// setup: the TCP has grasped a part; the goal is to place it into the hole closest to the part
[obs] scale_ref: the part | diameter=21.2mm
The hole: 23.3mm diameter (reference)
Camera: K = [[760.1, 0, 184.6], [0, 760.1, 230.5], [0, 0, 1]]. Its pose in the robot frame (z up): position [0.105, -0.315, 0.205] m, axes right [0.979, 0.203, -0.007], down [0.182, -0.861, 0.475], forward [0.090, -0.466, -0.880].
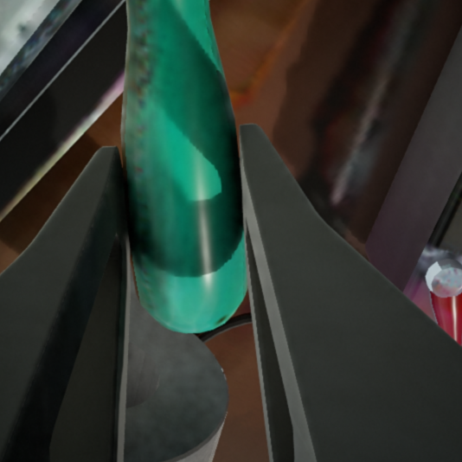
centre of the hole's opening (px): [102, 369]
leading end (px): [193, 308]
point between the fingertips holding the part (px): [181, 162]
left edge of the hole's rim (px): [45, 357]
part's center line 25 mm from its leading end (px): [184, 198]
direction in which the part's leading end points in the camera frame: [0.07, 0.81, 0.58]
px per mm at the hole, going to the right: 5.0
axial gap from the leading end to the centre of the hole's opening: 18.9 mm
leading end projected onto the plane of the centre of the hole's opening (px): [174, 385]
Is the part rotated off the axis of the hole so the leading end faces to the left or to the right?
right
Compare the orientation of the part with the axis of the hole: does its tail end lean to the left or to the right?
left
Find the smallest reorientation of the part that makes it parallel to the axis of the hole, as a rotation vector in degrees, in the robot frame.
[-7, 0, -15]
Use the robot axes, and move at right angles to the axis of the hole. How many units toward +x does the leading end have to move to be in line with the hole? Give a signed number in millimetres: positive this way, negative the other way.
-14.7
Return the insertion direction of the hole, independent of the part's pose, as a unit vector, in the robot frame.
[0.00, -1.00, 0.00]
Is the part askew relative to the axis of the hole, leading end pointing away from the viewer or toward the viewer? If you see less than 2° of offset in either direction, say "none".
away
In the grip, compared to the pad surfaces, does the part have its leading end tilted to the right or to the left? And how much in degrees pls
1° left
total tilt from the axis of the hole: 17°
